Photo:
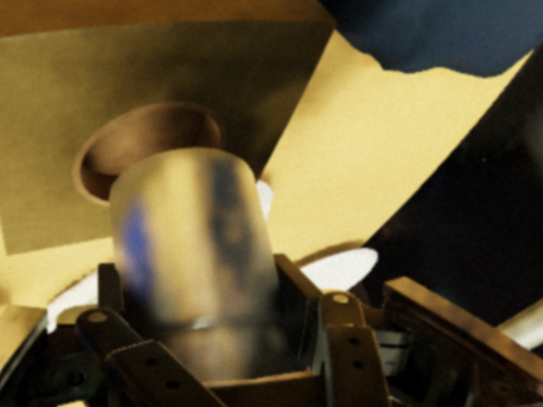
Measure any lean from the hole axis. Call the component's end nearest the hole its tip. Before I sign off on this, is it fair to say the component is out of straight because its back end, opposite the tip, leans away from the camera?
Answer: Yes
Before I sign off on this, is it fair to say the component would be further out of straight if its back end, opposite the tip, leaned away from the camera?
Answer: Yes
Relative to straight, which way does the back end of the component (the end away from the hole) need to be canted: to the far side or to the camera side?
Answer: Camera side
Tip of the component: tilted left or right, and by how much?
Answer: Right by 11°
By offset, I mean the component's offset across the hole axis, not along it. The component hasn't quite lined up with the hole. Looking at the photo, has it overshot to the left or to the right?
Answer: It has overshot to the right.
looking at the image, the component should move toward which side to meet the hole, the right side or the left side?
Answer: the left side
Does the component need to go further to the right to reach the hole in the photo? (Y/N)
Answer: N
